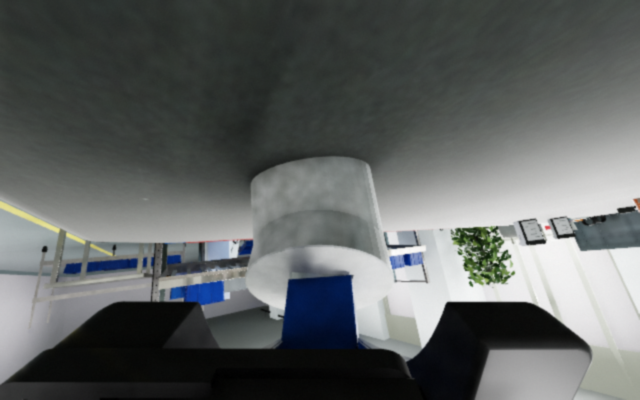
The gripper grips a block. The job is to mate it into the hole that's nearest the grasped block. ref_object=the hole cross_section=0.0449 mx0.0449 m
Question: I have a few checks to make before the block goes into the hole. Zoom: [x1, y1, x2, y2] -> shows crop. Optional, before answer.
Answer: [200, 210, 360, 370]
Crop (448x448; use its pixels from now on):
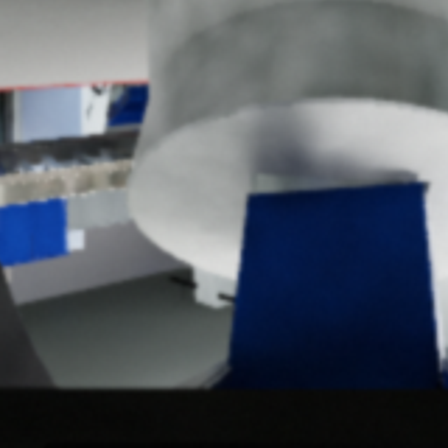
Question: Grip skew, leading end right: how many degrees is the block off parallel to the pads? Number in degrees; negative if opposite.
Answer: 1
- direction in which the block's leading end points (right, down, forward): [0.01, -0.70, 0.72]
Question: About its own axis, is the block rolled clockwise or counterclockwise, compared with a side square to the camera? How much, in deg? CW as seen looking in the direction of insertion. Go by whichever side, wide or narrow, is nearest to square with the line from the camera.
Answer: 9 deg counterclockwise
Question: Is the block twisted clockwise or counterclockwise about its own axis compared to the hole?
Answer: counterclockwise
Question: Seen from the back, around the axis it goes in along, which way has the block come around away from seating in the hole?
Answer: Counterclockwise
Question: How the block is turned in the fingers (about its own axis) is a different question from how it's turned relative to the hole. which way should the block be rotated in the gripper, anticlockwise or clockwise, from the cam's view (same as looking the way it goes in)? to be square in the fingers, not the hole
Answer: clockwise
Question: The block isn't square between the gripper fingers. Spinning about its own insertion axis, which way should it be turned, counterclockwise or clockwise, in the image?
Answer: clockwise
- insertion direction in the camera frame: [0.00, -0.69, 0.72]
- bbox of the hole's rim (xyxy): [250, 174, 431, 254]
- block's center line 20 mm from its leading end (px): (347, 305)
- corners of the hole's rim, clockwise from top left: (250, 174), (431, 181), (403, 254), (253, 249)
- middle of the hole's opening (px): (334, 218)
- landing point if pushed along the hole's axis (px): (347, 219)
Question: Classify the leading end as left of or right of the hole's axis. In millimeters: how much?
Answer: 3.5 mm right
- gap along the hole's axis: 1.8 mm
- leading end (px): (347, 225)
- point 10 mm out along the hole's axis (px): (334, 256)
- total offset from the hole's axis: 3.6 mm
